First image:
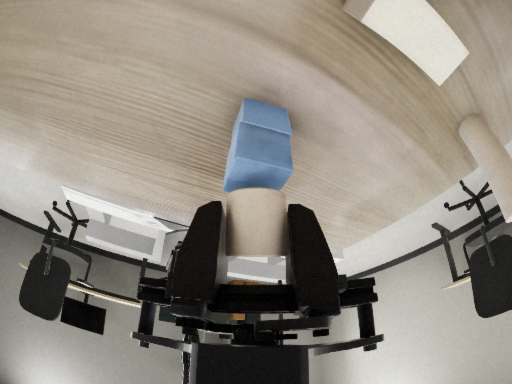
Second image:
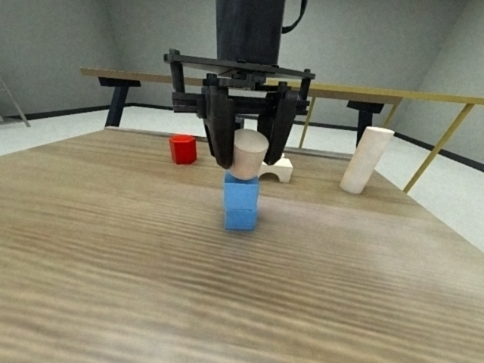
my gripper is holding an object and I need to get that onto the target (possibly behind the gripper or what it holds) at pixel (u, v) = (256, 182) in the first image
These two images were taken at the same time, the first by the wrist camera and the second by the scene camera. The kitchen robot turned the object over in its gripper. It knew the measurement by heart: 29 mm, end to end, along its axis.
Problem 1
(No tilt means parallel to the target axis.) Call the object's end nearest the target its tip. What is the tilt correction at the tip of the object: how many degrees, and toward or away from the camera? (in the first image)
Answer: 19° away from the camera

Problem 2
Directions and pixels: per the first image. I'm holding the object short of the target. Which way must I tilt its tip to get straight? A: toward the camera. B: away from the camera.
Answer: B

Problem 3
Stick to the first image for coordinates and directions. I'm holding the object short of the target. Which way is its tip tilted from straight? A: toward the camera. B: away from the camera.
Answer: A
